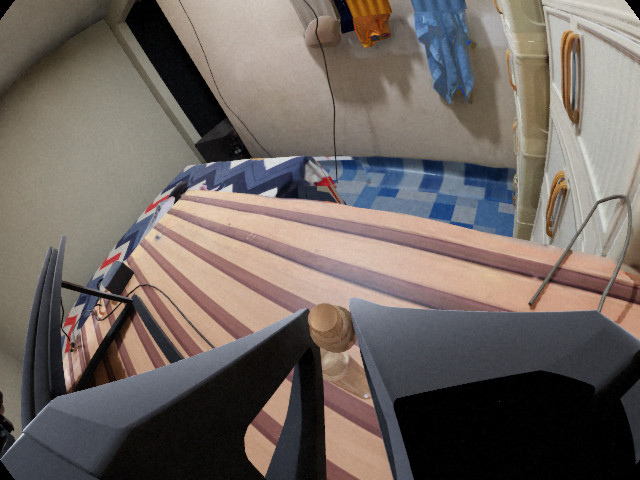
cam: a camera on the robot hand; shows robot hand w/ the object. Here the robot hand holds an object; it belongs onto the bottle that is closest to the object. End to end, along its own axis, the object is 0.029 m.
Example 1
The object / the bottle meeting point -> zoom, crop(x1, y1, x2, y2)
crop(260, 260, 400, 400)
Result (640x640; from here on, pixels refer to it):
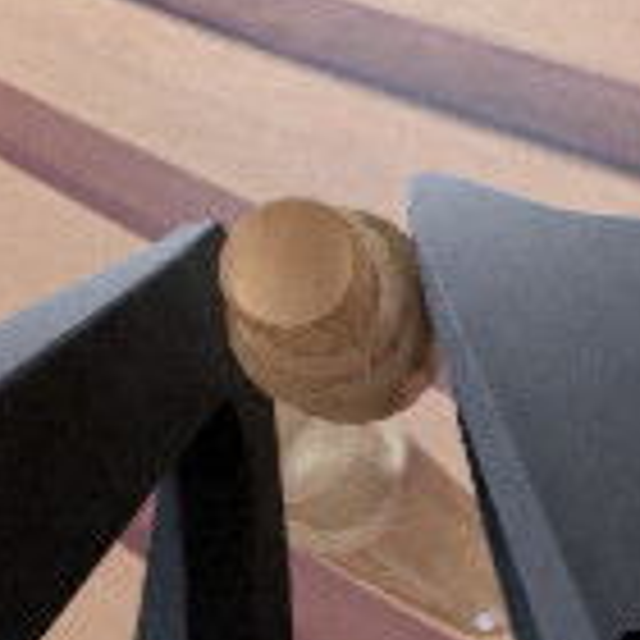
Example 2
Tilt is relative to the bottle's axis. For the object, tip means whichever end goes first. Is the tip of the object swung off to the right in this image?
No.
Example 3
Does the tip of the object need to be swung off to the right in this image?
Yes.
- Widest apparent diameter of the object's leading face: 186 px
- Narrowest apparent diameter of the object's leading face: 178 px
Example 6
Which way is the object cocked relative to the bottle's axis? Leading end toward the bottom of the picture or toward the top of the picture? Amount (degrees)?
Up, 15.5°
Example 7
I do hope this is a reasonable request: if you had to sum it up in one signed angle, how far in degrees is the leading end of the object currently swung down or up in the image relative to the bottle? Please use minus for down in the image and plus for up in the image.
+15.5°
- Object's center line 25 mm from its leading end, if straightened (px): x=215, y=180
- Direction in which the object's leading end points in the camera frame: [0.18, 0.45, 0.87]
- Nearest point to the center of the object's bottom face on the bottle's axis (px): x=266, y=420
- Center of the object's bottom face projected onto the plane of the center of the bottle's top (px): x=376, y=357
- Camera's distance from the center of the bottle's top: 9.8 cm
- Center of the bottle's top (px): x=291, y=440
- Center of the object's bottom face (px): x=354, y=334
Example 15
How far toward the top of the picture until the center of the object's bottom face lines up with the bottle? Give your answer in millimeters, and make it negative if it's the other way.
-6
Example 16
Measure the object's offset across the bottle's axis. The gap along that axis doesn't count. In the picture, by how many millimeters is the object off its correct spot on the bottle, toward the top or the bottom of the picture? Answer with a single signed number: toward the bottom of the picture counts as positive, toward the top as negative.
-6 mm
